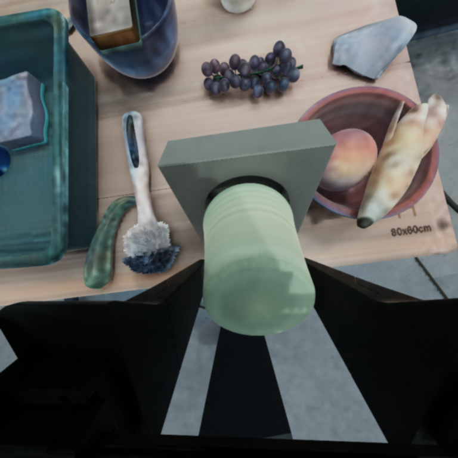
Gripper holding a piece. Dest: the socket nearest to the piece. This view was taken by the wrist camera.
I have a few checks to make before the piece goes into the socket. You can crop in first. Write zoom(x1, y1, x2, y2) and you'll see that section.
zoom(140, 130, 380, 370)
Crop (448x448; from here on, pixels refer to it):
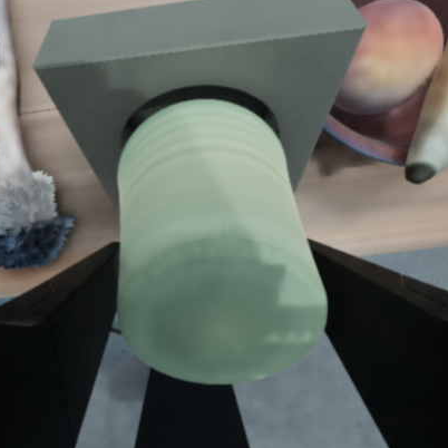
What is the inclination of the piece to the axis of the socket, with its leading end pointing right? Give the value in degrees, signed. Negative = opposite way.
-2
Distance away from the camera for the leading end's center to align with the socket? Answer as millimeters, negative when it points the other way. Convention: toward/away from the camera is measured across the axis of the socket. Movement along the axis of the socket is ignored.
0.5
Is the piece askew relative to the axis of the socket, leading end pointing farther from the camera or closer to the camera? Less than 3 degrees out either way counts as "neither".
farther
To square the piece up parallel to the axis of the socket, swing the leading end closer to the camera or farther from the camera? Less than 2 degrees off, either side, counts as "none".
closer
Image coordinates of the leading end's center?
[200, 183]
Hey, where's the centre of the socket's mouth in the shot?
[198, 149]
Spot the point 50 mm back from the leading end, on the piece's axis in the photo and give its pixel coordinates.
[210, 253]
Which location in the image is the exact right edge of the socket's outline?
[278, 143]
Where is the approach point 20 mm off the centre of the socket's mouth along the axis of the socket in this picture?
[200, 181]
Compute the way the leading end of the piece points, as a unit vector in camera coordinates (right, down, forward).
[0.04, -0.47, 0.88]
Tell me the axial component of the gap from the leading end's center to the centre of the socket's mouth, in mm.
21.4 mm
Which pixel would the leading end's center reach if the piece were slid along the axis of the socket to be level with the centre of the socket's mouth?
[198, 149]
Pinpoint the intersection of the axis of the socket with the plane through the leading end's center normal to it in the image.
[200, 183]
